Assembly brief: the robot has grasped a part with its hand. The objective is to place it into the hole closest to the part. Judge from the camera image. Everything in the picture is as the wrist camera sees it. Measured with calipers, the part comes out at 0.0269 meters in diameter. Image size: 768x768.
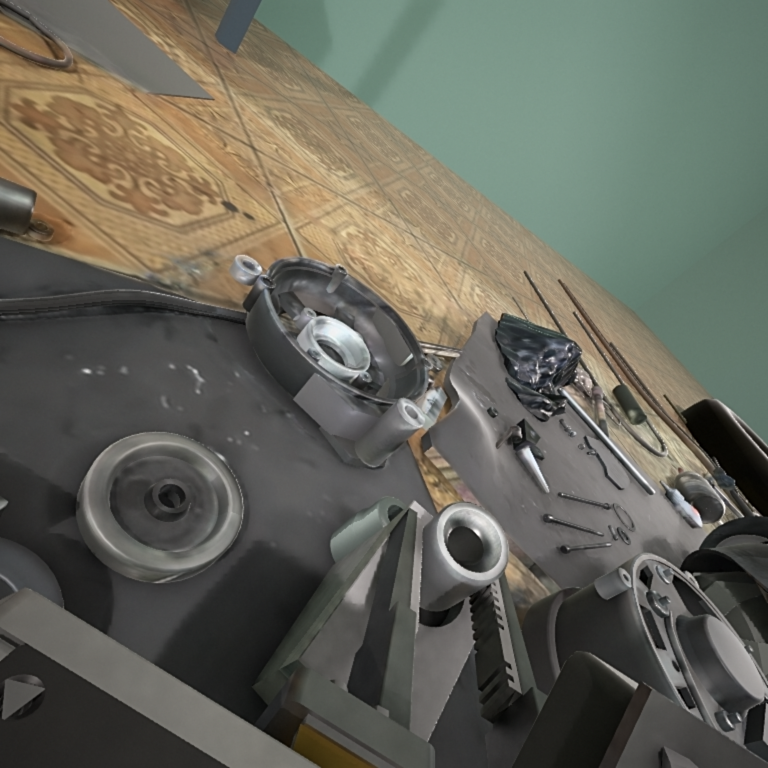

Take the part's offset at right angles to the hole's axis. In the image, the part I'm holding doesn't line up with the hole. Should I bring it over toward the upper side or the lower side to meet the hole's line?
lower
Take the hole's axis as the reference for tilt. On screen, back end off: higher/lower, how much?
Higher, 3°
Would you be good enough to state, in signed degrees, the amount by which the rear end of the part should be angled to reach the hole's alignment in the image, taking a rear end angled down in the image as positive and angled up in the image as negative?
+3°
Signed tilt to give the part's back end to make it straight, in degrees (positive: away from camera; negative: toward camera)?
+2°
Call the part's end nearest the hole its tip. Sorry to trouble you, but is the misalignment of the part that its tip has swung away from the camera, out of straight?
Yes
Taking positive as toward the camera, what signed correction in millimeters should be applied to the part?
+2 mm
